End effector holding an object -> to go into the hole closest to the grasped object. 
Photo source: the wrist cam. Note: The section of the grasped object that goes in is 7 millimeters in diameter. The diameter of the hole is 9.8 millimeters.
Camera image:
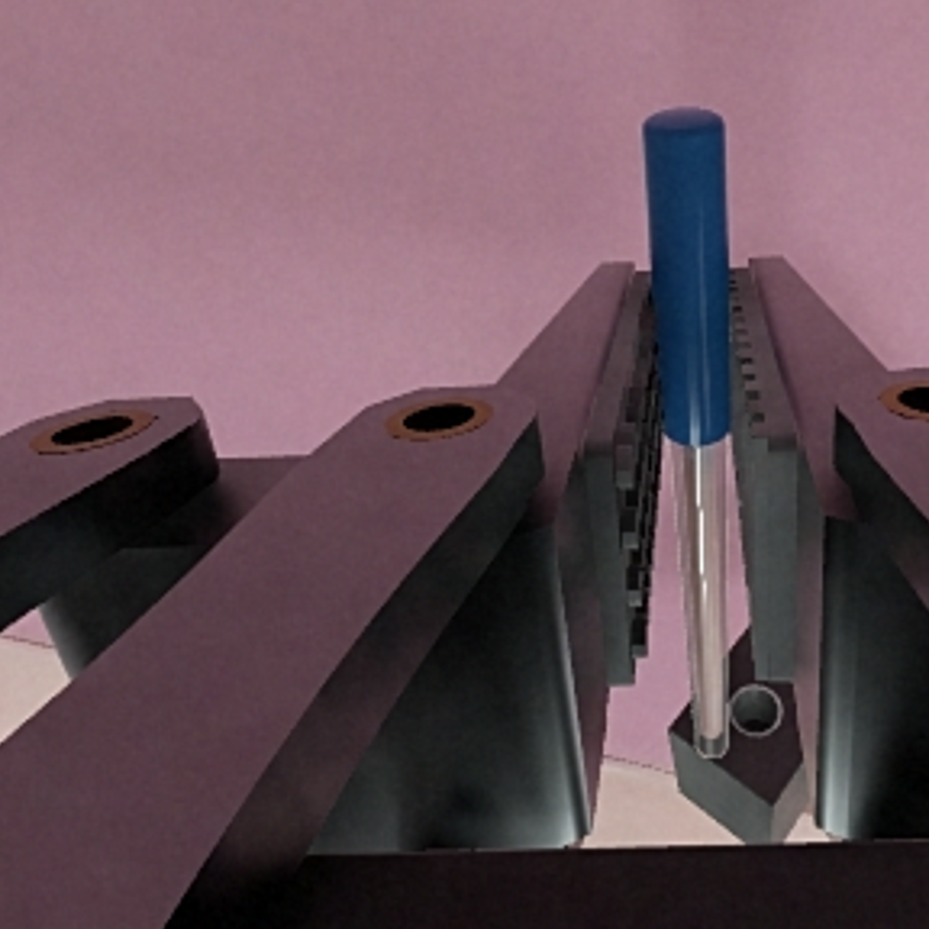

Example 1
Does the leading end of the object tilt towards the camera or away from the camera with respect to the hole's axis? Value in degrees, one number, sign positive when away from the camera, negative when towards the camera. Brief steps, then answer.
Leading end at [712, 744]
50 mm back along its center line: [704, 584]
If it were straight, that would be at [699, 615]
The difference has a component of 31.9 px away from the camera
At about 5.45 px/mm, that's 31.9 / 5.45 = 5.9 mm
Its rear end leans asin(5.9 / 50) = 7° that way, so its leading end points towards the camera
Final answer: -7
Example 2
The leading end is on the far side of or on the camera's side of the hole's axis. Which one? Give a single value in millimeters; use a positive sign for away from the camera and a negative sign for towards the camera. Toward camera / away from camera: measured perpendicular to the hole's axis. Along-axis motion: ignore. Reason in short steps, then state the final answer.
Leading end at [712, 744], hole at [755, 710]
Gap along the axis ≈ 2.3 mm
Pushed straight in, it lands at [712, 749]
Its miss has a component of 37.9 px towards the camera
Scale that way ≈ 4.75 px/mm
Offset = 37.9 / 4.75 = 8.0 mm
Final answer: -8.0
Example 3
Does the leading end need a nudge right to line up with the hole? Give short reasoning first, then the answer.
Leading end at [712, 744], hole at [755, 710]
Gap along the axis ≈ 2.3 mm
Pushed straight in, it lands at [712, 749]
Its miss has a component of 44.7 px left
Scale that way ≈ 4.83 px/mm
Offset = 44.7 / 4.83 = 9.3 mm
Final answer: Yes
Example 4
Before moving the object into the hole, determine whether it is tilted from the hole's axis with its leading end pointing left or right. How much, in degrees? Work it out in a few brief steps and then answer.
Leading end at [712, 744]
50 mm back along its center line: [704, 584]
If it were straight, that would be at [699, 615]
The difference has a component of 5.1 px right
At about 6.26 px/mm, that's 5.1 / 6.26 = 0.8 mm
Its rear end leans asin(0.8 / 50) = 1° that way, so its leading end points left
Final answer: 1° left
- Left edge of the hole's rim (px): [732, 711]
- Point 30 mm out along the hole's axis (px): [755, 638]
